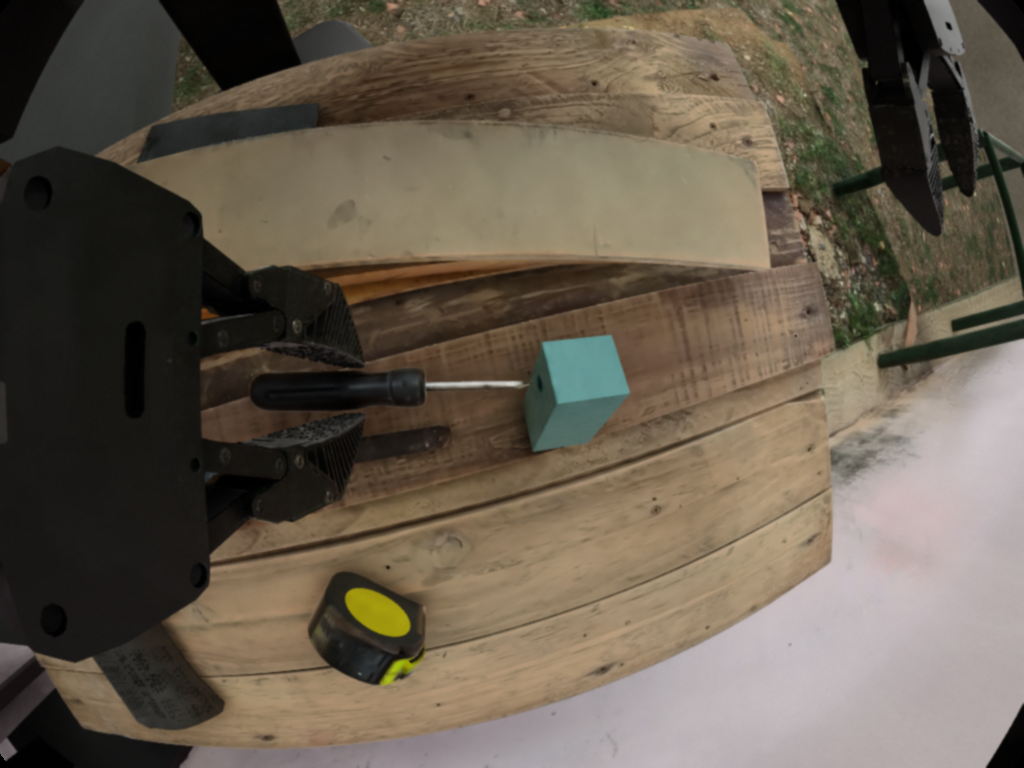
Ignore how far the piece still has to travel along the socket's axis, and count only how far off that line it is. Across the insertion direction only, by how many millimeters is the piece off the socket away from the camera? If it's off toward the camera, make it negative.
+5.0 mm

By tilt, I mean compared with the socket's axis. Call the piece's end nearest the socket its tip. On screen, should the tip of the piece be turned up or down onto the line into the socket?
up

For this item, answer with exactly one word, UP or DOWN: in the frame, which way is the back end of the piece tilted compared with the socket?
UP
